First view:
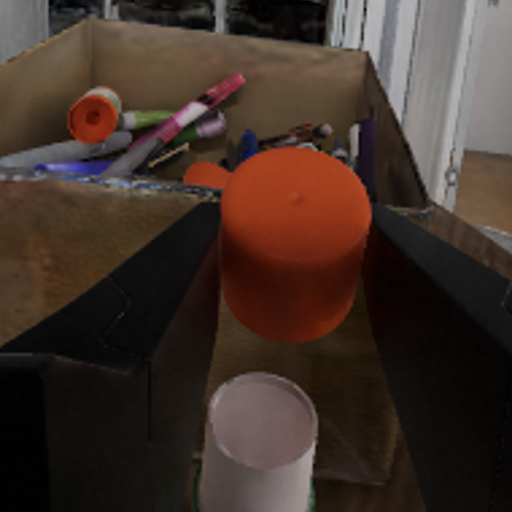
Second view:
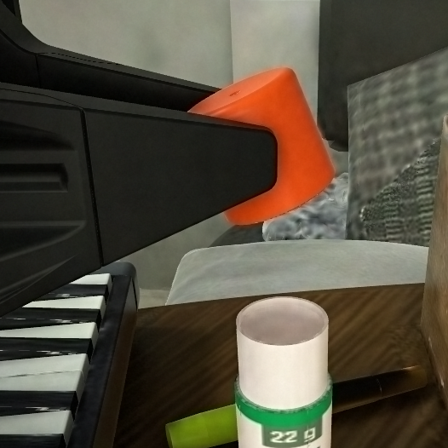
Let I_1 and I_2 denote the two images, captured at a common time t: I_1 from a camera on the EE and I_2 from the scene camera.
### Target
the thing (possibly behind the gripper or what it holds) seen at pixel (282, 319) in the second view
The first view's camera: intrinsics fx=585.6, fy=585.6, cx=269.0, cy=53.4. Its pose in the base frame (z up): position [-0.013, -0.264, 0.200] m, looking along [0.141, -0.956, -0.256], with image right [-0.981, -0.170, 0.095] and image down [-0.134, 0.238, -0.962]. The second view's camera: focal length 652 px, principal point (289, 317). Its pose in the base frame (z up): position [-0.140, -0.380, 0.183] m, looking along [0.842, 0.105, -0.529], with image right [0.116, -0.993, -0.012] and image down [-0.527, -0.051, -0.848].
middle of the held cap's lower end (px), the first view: (288, 276)
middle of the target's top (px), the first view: (262, 416)
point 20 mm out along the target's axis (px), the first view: (271, 334)
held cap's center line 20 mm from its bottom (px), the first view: (295, 210)
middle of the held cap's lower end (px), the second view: (280, 194)
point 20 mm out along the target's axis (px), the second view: (280, 246)
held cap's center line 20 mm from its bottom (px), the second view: (241, 107)
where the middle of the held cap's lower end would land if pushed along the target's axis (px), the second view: (283, 323)
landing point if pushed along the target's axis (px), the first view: (271, 416)

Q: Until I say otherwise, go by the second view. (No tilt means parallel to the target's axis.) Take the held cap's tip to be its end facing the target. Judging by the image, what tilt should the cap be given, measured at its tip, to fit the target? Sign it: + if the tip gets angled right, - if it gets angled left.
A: -22°

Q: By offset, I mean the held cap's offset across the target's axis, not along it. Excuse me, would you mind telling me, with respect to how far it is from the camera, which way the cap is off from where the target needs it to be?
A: Too near the camera

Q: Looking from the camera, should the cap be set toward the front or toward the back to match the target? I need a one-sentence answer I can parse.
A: It should be set toward the back.

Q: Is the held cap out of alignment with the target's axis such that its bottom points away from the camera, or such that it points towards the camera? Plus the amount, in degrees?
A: towards, 2°

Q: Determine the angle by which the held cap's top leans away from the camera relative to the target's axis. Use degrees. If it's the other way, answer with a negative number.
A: 2
